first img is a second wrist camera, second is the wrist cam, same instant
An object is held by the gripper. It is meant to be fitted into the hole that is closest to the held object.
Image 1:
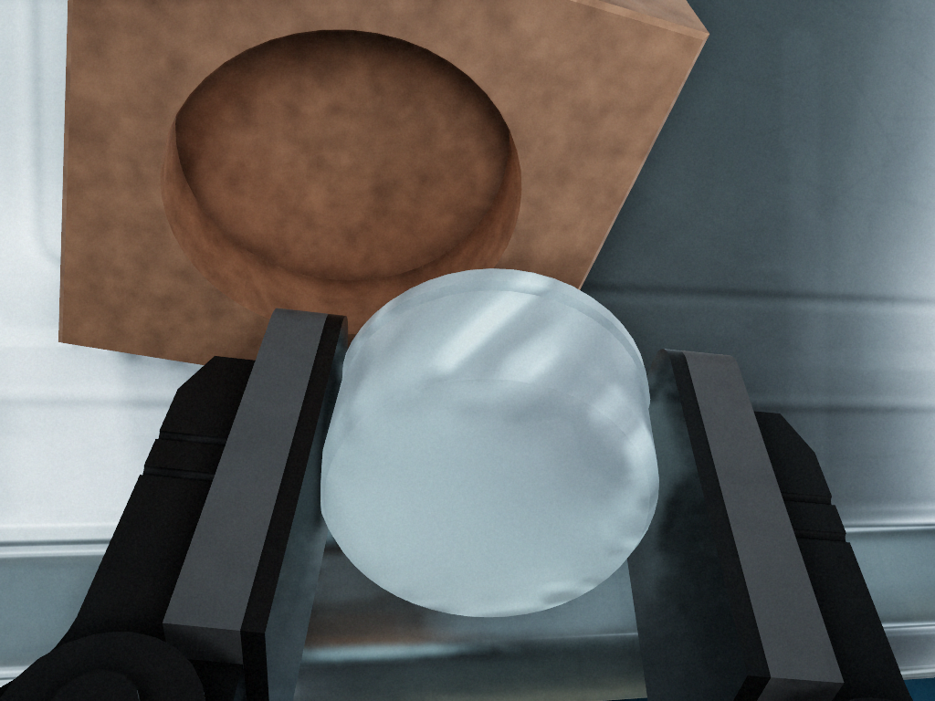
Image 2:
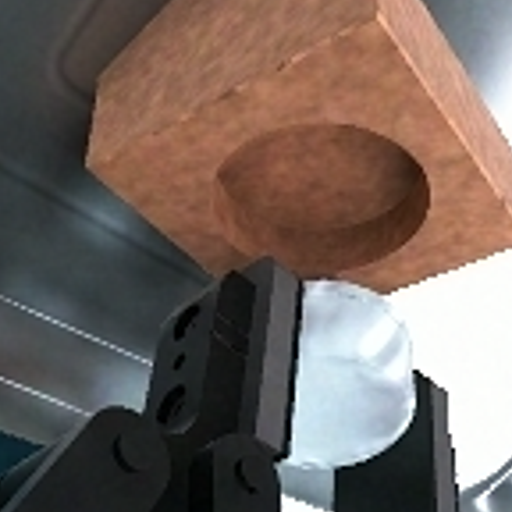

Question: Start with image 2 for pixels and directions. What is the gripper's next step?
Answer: Tilt the object's rear end 10° away from the camera, pivoting on its leading end. Shift the object 21 mm towards the camera. Then guide it straight in.
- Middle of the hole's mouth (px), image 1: x=345, y=201
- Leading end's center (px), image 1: x=491, y=398
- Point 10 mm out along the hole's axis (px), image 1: x=344, y=259
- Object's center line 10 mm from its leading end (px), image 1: x=492, y=461
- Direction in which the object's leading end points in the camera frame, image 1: [0.02, -0.56, 0.83]
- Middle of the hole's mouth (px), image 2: x=319, y=205
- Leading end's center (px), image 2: x=321, y=345
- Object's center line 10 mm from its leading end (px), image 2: x=322, y=387
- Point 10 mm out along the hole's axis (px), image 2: x=320, y=252
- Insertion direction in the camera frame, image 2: [0.01, -0.86, 0.51]
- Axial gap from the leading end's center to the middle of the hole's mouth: 14 mm
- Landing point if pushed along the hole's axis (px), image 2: x=320, y=283
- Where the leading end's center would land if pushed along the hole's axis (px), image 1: x=478, y=313
